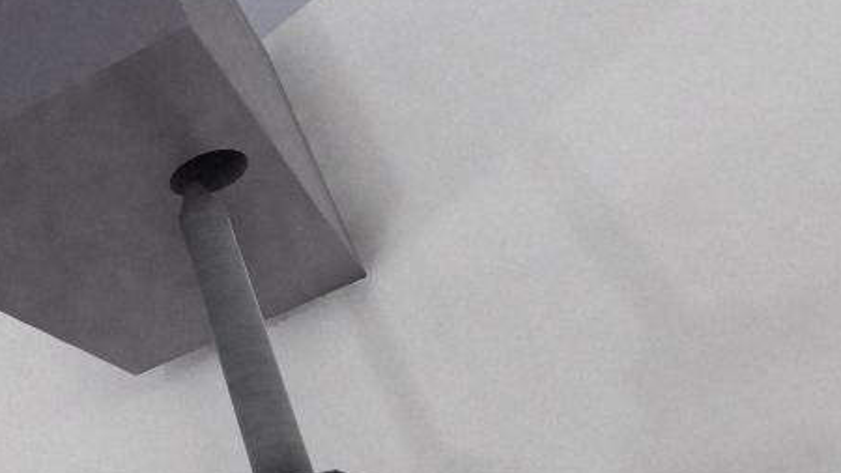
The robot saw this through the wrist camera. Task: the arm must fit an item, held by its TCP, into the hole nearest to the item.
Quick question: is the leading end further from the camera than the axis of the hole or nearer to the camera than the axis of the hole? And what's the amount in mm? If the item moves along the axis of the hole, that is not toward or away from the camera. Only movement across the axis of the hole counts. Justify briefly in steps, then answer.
Leading end at (192, 185), hole at (209, 173)
Gap along the axis ≈ 0.8 mm
Pushed straight in, it lands at (190, 180)
Its miss has a component of 0.1 px further from the camera
Scale that way ≈ 3.84 px/mm
Offset = 0.1 / 3.84 = 0.0 mm
Answer: 0.0 mm

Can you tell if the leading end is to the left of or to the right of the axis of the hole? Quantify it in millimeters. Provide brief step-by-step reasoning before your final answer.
Leading end at (192, 185), hole at (209, 173)
Gap along the axis ≈ 0.8 mm
Pushed straight in, it lands at (190, 180)
Its miss has a component of 19.4 px to the left
Scale that way ≈ 7.98 px/mm
Offset = 19.4 / 7.98 = 2.4 mm
Answer: Left, 2.4 mm

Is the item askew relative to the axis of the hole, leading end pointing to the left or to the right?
Right

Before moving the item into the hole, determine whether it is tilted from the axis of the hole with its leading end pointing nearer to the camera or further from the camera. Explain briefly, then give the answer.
If it were straight, the item would be seen about 62° from end-on
It's seen about 55° from end-on
Its back end leans 62 - 55 = 7° nearer to the camera, so its leading end points further from the camera
Answer: Further

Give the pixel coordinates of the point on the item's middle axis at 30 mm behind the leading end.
(262, 407)

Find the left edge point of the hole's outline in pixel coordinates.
(170, 187)

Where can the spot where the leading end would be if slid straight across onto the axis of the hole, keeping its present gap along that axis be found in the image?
(210, 178)

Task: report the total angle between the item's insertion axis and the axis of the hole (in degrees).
7°
